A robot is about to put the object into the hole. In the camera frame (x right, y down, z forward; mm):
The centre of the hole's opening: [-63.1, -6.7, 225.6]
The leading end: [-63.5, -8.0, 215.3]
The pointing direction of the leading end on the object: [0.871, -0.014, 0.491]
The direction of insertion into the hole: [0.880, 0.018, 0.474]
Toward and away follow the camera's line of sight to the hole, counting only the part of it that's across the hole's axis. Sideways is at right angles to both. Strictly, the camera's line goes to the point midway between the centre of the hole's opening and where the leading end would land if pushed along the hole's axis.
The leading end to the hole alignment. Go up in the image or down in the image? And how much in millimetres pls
down, 1.5 mm

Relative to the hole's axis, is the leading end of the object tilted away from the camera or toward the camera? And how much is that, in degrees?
away, 1°

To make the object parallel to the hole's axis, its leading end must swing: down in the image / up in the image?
down

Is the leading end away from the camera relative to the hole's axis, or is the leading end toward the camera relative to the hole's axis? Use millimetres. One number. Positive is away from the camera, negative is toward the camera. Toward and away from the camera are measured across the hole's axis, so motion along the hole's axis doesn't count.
-8.8
